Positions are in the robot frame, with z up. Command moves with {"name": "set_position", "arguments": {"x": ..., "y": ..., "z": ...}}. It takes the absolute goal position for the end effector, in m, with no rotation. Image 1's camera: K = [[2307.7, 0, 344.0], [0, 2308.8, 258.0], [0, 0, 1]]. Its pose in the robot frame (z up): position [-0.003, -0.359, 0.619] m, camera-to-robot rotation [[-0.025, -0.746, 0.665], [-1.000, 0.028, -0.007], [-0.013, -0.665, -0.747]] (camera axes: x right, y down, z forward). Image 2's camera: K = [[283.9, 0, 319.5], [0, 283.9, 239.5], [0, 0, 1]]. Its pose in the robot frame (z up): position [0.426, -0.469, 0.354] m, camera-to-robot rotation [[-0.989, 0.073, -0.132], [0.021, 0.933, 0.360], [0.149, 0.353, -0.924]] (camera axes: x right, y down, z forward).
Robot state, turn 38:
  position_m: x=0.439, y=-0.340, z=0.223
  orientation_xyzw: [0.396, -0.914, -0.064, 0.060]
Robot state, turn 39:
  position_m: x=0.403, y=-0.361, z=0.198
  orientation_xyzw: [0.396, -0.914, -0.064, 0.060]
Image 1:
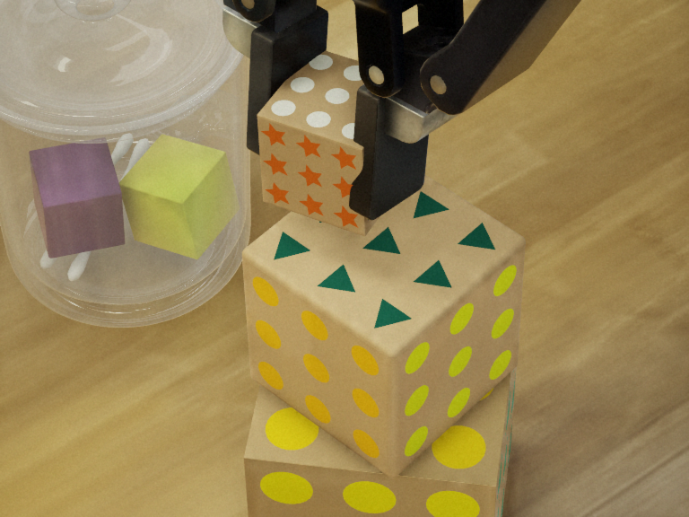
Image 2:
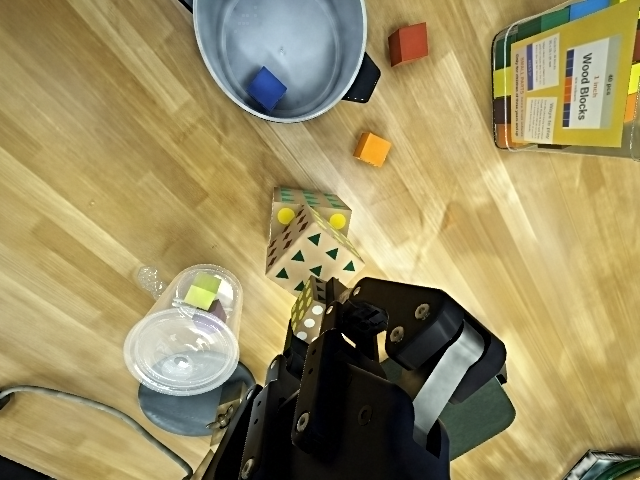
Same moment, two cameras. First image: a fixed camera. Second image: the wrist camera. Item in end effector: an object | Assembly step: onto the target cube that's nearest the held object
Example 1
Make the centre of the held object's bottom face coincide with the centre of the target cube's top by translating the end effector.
{"name": "set_position", "arguments": {"x": 0.402, "y": -0.372, "z": 0.176}}
